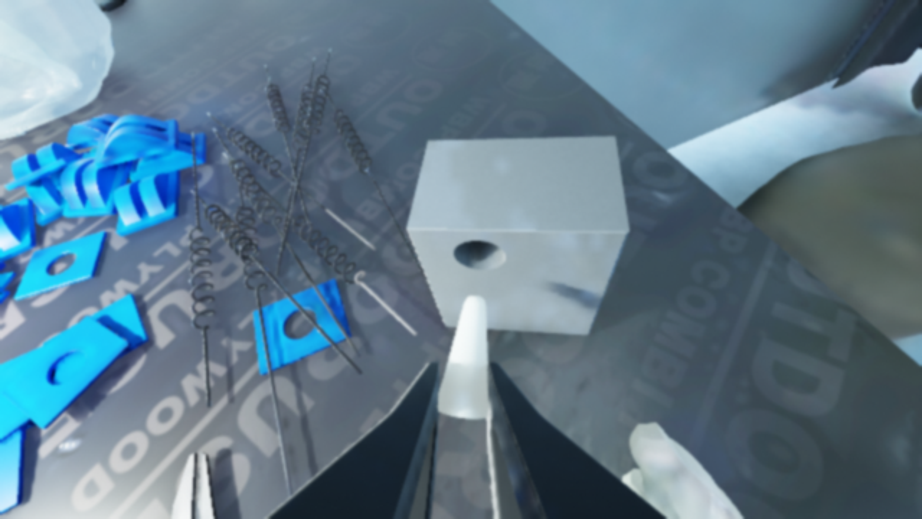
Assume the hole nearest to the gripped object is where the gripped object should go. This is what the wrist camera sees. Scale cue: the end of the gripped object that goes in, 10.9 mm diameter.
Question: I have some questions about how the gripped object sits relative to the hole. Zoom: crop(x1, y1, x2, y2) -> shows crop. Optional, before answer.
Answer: crop(380, 190, 640, 450)
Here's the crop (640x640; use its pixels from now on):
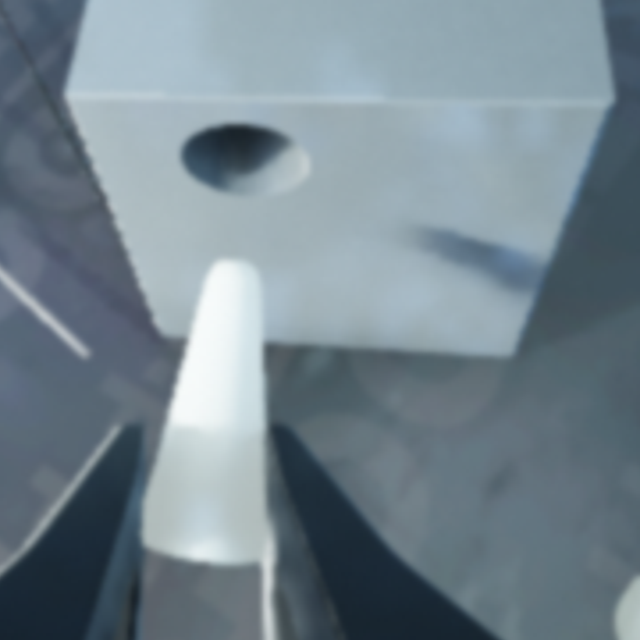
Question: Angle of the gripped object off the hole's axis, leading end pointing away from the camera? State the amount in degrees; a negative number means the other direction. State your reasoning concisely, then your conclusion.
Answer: If it were straight, the gripped object would be seen about 63° from end-on
It's seen about 85° from end-on
Its tail end leans 85 - 63 = 22° away from the camera, so its leading end points towards the camera
Final answer: -22
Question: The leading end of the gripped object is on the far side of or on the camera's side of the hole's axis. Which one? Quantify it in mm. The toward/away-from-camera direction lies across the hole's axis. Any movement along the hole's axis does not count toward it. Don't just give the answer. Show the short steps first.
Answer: Leading end at x=236, y=260, hole at x=245, y=162
Gap along the axis ≈ 12.7 mm
Pushed straight in, it lands at x=245, y=173
Its miss has a component of 10.8 px away from the camera
Scale that way ≈ 4.25 px/mm
Offset = 10.8 / 4.25 = 2.5 mm
Final answer: 2.5 mm to the far side
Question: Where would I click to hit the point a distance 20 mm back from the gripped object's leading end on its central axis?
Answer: x=216, y=428
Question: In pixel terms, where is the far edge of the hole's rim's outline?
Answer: x=241, y=195
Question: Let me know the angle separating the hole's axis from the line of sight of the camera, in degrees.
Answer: 57
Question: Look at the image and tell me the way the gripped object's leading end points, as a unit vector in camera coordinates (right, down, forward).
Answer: [0.13, -0.98, 0.18]
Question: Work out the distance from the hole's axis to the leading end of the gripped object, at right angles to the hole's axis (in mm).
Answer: 2.6
